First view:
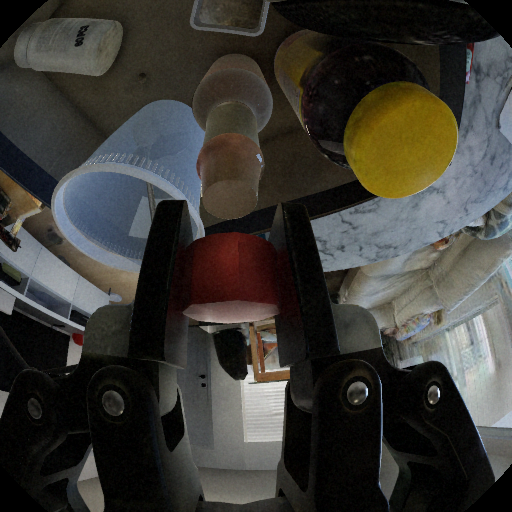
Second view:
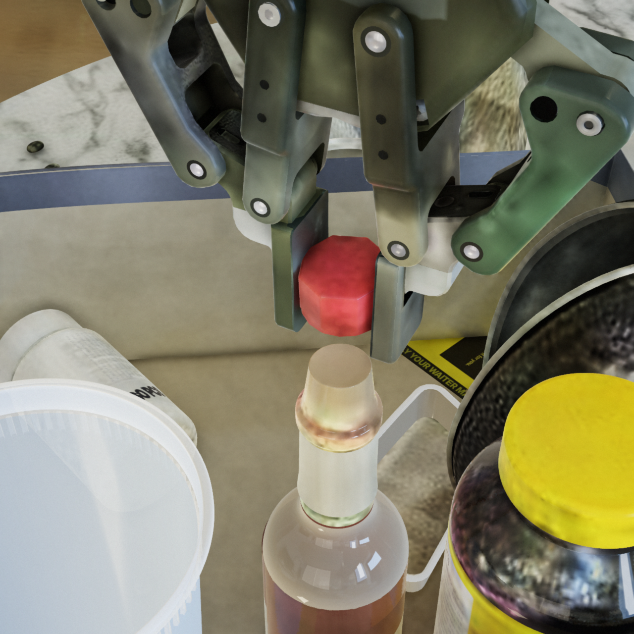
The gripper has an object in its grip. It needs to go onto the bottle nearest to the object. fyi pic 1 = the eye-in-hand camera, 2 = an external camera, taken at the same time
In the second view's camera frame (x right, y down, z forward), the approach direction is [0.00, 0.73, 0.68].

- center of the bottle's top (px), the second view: [340, 365]
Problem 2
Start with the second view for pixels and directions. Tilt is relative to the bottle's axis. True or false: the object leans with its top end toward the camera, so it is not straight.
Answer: True
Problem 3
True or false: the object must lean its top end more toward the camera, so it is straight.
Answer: False
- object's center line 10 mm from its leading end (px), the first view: [231, 295]
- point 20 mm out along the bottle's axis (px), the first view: [229, 253]
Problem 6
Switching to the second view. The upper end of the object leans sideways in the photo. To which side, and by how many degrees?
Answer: Left, 2°
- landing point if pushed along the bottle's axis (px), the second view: [343, 361]
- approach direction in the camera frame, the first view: [-0.06, -0.85, 0.53]
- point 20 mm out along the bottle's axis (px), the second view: [341, 314]
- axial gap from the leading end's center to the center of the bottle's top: 23 mm
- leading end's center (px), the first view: [230, 258]
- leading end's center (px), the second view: [345, 303]
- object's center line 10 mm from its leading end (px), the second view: [344, 277]
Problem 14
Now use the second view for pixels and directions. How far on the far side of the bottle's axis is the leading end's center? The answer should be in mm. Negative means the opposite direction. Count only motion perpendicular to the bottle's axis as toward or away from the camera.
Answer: 2
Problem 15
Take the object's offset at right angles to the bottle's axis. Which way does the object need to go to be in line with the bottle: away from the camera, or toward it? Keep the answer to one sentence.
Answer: It needs to go toward the camera.
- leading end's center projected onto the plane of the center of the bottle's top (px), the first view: [230, 197]
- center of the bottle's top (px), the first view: [229, 201]
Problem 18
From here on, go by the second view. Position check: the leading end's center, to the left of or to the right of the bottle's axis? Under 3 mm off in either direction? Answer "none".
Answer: none
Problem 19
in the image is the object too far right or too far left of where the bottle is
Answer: too far right
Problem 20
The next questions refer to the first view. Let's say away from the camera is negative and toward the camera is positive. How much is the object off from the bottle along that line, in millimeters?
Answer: +2 mm
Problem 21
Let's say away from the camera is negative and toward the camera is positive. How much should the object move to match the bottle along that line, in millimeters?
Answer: -2 mm
